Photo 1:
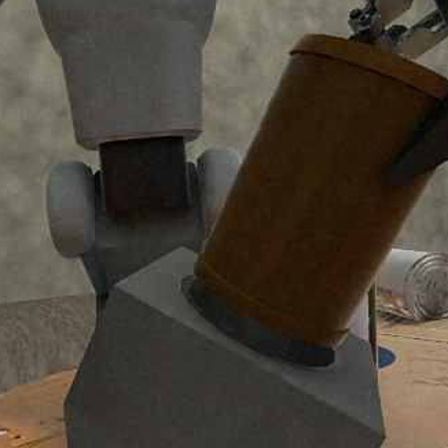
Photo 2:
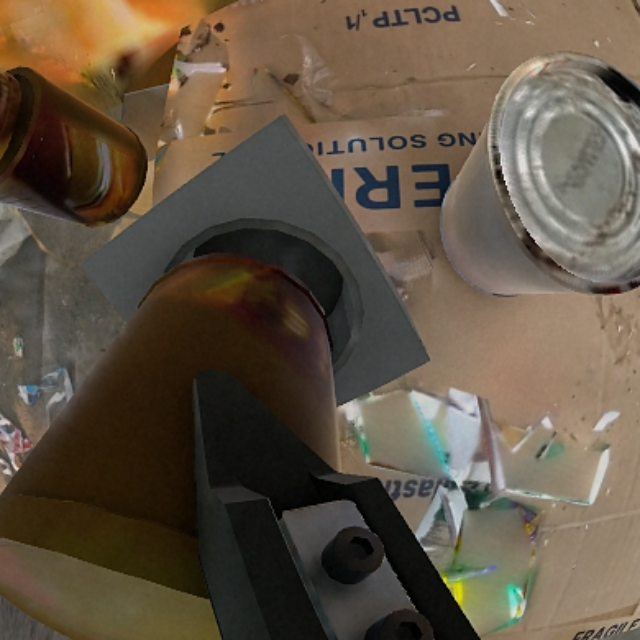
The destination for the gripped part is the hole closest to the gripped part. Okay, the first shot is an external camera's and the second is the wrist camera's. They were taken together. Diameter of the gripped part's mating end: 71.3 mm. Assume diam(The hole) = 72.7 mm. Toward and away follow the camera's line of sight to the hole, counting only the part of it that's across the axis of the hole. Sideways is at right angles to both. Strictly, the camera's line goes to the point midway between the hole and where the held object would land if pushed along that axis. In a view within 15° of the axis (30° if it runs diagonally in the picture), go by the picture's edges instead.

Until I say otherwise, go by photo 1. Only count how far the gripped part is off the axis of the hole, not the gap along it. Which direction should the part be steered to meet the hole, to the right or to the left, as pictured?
It should be steered to the right.

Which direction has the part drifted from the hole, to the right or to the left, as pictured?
It has drifted to the left.

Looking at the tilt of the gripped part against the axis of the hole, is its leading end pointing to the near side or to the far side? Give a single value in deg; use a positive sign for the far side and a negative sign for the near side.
-1

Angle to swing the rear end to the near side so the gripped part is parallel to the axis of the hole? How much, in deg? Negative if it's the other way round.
+1

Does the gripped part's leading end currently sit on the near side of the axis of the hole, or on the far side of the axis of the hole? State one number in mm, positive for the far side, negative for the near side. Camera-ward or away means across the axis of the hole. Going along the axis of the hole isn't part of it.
-9.1

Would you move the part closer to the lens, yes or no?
No
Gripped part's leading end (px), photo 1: (265, 301)
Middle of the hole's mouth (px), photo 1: (260, 317)
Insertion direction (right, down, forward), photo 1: [-0.38, 0.89, 0.26]
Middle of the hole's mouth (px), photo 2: (258, 319)
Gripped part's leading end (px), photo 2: (233, 341)
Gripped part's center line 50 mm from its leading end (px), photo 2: (206, 438)
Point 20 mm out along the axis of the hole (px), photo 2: (253, 348)
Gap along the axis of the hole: 10.6 mm
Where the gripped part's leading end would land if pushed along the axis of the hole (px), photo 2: (237, 326)
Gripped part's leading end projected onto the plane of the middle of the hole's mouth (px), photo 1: (254, 322)
